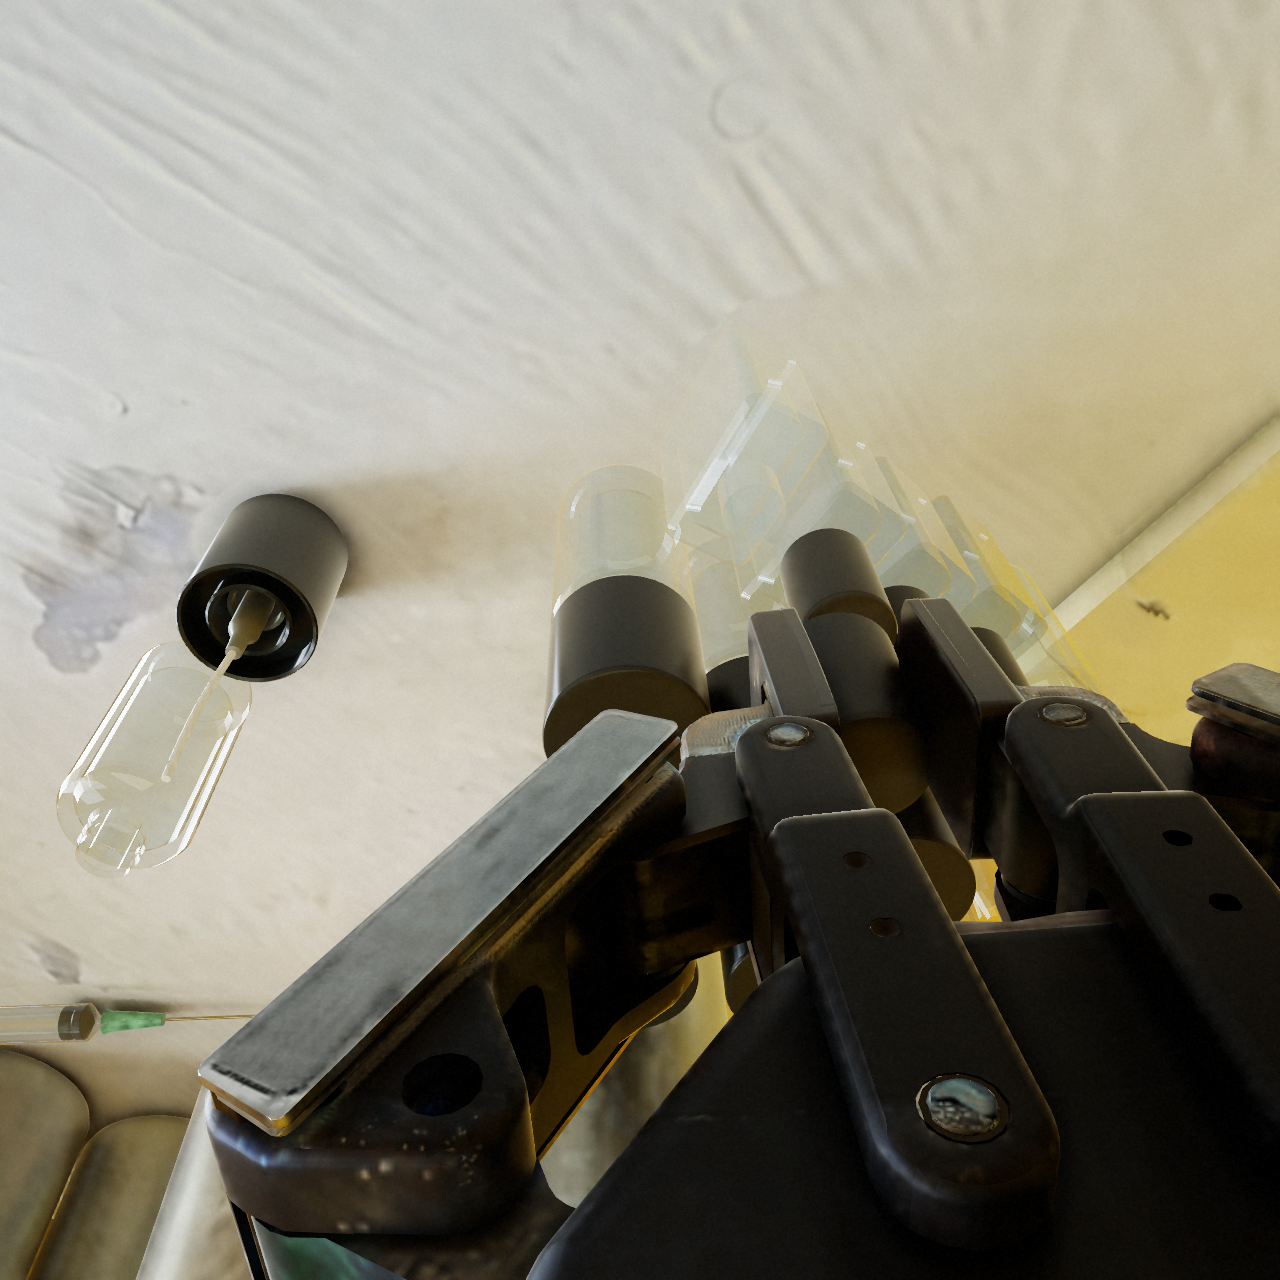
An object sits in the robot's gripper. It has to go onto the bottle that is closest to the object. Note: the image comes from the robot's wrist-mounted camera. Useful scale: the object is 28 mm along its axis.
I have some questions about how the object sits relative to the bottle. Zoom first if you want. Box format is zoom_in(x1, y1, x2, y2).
zoom_in(590, 440, 1010, 860)
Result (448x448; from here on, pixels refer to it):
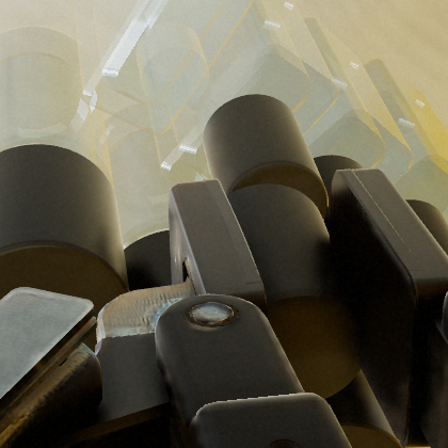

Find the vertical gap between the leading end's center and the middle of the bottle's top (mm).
49.1 mm

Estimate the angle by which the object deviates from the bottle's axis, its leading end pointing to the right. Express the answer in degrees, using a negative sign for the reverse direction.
0

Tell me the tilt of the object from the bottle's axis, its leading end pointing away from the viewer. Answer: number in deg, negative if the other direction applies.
0

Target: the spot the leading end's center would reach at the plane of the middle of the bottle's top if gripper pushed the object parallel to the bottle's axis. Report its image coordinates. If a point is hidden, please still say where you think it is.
(214, 92)

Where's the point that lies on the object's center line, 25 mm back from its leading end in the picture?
(294, 342)

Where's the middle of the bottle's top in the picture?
(175, 78)

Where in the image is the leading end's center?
(260, 238)

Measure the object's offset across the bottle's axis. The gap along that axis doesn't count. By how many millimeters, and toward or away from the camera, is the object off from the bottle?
5.0 mm away from the camera.

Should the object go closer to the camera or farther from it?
Closer

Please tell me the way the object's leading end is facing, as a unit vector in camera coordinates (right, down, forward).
[-0.04, -0.54, 0.84]
